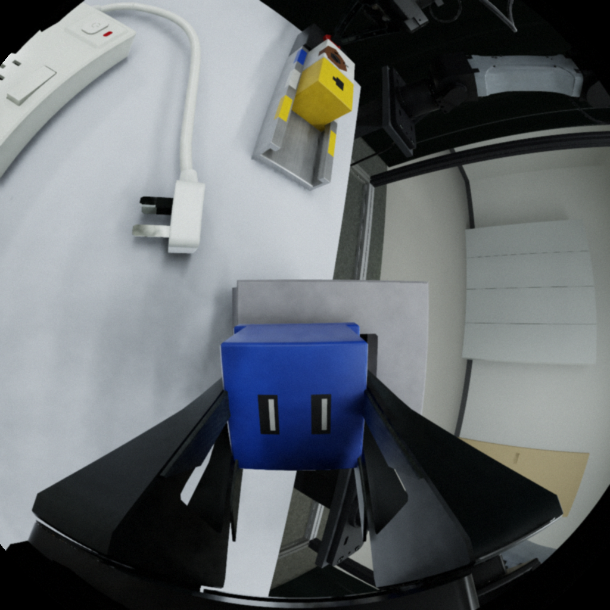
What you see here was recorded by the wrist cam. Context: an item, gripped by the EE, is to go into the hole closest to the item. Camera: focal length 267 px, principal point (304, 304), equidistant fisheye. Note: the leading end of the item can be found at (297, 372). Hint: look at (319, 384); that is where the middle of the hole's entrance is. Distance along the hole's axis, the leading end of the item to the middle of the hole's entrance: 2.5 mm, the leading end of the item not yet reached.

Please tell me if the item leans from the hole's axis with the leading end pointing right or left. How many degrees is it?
Right, 1 deg
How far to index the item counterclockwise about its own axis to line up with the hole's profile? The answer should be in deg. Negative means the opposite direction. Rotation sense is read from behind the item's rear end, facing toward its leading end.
-1
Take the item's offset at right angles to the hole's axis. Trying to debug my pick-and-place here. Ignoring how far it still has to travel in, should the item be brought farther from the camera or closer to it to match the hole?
Farther
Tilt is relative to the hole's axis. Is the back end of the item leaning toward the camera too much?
No
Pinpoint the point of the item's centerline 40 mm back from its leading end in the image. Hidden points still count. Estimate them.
(295, 409)
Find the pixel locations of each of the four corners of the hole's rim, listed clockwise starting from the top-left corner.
(259, 334), (377, 333), (373, 426), (262, 428)
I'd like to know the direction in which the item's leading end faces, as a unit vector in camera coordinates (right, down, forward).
[-0.01, -0.06, 1.00]
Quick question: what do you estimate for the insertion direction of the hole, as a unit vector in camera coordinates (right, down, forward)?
[-0.01, 0.00, 1.00]
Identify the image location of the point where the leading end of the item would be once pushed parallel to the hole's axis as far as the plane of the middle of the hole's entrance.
(297, 370)
